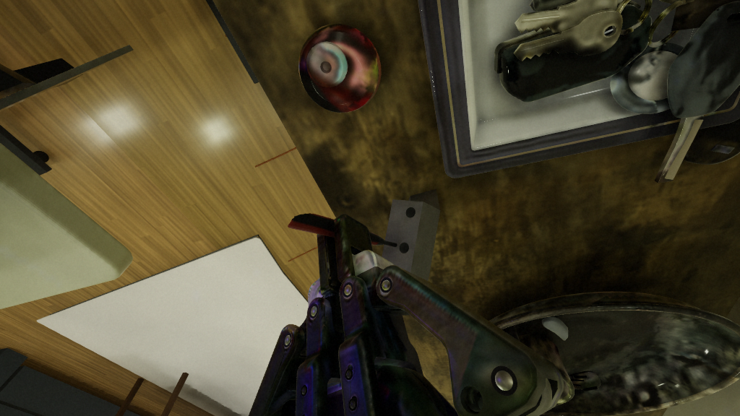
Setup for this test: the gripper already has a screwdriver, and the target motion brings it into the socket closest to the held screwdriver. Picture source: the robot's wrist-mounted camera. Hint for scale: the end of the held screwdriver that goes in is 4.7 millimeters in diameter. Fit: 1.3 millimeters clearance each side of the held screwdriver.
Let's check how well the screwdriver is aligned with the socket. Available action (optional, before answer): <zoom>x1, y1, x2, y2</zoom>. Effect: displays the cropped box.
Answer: <zoom>340, 180, 440, 280</zoom>
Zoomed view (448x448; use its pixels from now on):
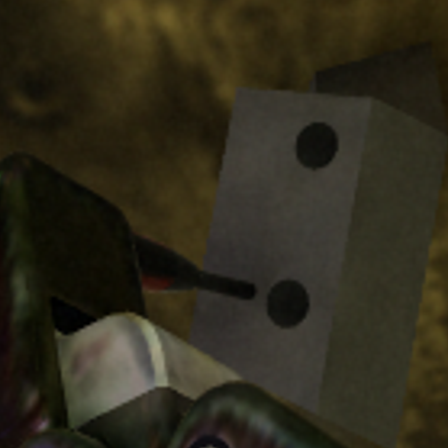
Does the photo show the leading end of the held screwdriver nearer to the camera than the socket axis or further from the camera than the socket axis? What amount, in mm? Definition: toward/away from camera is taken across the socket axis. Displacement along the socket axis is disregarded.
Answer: 7.0 mm further
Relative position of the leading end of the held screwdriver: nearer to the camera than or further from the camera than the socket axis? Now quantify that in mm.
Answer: 7.0 mm further
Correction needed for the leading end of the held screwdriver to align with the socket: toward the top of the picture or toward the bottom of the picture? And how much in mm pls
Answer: 0.6 mm down
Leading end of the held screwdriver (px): (248, 291)
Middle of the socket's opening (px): (287, 303)
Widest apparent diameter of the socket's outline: 50 px
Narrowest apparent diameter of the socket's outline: 43 px
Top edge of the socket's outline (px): (292, 279)
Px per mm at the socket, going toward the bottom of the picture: 6.8
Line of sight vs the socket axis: 30°
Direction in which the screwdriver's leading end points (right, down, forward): [0.58, 0.22, 0.78]
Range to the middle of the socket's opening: 20.0 cm
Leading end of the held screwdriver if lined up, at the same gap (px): (287, 303)
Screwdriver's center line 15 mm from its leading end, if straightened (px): (193, 279)
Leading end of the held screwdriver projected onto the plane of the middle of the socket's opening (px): (248, 291)
